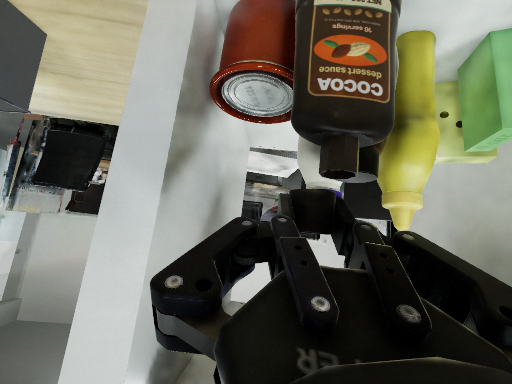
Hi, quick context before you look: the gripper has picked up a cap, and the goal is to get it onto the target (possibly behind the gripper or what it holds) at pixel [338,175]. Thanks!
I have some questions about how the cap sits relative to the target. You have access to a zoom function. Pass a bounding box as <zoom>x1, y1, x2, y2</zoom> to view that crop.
<zoom>260, 140, 400, 280</zoom>
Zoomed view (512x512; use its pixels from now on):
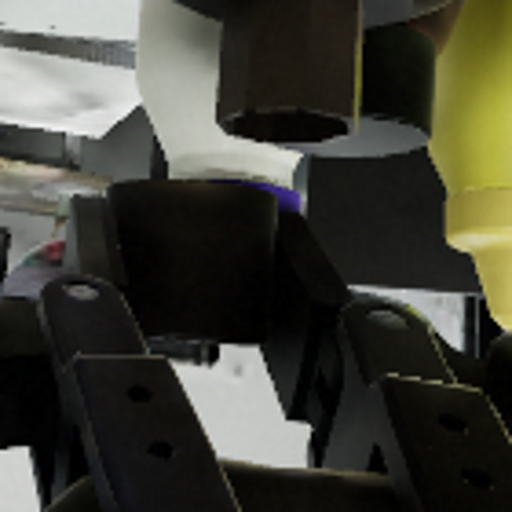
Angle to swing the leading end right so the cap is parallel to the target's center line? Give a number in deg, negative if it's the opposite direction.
0
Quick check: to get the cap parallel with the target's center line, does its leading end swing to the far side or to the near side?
far side
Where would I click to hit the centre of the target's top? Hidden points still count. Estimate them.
(285, 128)
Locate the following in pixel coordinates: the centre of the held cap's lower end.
(190, 190)
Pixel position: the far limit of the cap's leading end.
(193, 201)
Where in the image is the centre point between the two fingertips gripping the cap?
(175, 250)
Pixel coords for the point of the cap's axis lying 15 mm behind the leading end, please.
(184, 273)
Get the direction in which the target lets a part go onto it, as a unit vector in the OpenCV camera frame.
[0.12, -0.98, 0.18]
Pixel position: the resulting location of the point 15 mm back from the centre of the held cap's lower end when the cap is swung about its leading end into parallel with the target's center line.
(184, 273)
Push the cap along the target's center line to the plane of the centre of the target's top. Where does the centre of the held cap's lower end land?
(195, 121)
